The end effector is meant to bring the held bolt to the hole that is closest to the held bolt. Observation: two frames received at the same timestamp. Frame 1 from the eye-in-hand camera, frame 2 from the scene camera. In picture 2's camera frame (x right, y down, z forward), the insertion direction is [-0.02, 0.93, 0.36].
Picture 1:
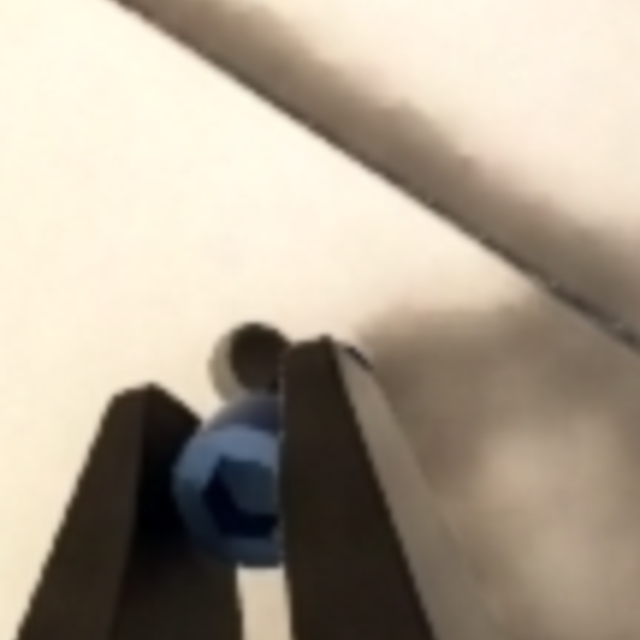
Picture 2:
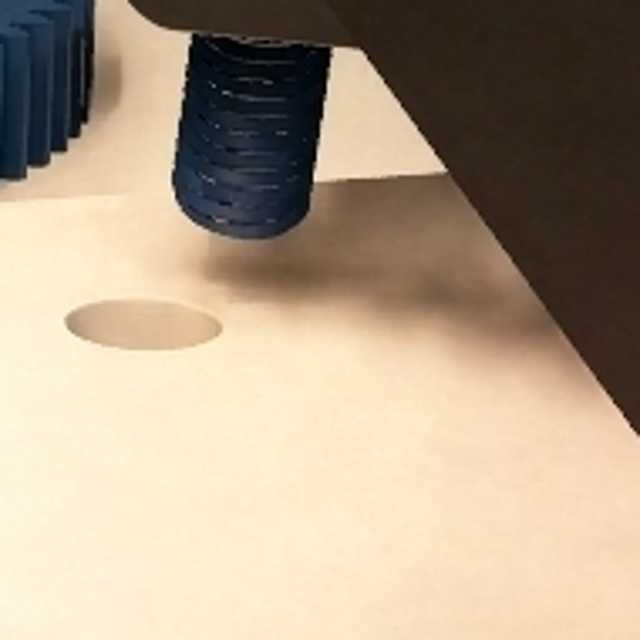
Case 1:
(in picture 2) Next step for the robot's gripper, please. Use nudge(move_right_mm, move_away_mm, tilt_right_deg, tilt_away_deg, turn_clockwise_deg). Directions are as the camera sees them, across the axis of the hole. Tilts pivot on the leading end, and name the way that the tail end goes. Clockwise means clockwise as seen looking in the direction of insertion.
nudge(-5.3, -6.3, -4, 18, 0)
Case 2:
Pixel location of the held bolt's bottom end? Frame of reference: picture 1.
(332,378)
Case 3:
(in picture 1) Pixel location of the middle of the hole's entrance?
(254,368)
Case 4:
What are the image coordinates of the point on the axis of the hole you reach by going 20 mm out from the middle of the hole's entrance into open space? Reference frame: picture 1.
(229,391)
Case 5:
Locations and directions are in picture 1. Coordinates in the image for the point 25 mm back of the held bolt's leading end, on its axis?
(257,484)
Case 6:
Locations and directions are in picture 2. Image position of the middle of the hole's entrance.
(143,322)
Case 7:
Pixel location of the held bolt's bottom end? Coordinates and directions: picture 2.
(239,196)
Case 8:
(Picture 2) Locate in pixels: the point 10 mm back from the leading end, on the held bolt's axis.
(259,58)
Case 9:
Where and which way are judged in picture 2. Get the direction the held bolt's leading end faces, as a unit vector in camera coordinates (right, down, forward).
[-0.08, 0.78, 0.63]
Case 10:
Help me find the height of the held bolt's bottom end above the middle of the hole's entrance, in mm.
5.8 mm
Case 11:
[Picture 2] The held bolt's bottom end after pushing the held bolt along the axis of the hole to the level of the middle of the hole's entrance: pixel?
(235,289)
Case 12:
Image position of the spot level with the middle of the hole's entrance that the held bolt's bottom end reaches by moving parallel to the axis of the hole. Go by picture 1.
(336,372)
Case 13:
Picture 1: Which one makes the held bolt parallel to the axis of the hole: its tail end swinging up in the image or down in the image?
Up
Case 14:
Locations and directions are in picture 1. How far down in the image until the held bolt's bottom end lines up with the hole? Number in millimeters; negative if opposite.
-0.3
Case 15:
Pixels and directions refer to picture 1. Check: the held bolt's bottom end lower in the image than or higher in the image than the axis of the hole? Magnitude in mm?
Lower, 0.3 mm
